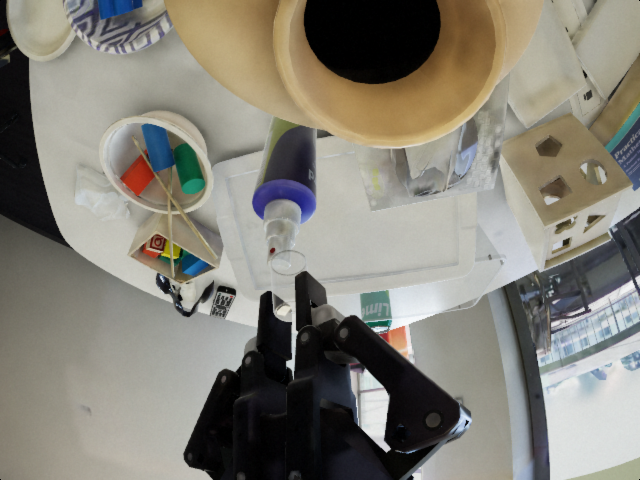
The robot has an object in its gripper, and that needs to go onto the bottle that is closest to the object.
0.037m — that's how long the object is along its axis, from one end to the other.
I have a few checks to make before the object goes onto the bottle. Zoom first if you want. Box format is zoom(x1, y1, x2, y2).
zoom(230, 210, 350, 330)
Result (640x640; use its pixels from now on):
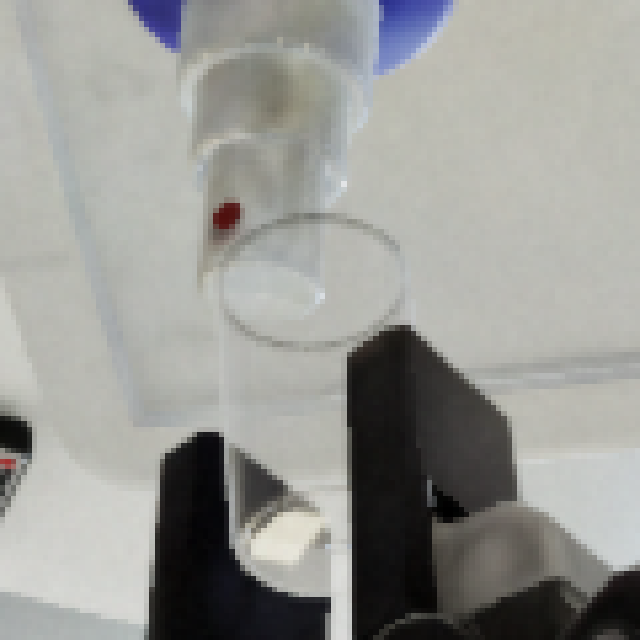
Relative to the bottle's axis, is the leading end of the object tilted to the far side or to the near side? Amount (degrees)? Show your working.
If it were straight, the object would be seen about 60° from end-on
It's seen about 46° from end-on
Its tail end leans 60 - 46 = 14° to the near side, so its leading end points to the far side
Answer: Far side, 14 degrees
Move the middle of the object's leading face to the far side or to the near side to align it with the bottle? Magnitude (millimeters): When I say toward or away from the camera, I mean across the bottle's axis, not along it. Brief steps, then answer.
Leading end at [312, 284], bottle at [259, 294]
Gap along the axis ≈ 4.5 mm
Pushed straight on, it lands at [314, 251]
Its miss has a component of 47.3 px to the near side
Scale that way ≈ 4.18 px/mm
Offset = 47.3 / 4.18 = 11.3 mm
Answer: Far side, 11.3 mm
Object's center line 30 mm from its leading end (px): [331, 492]
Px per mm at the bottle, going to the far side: 4.0
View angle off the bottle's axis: 60 degrees
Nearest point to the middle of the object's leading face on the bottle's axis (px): [256, 326]
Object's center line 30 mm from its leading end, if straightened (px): [297, 523]
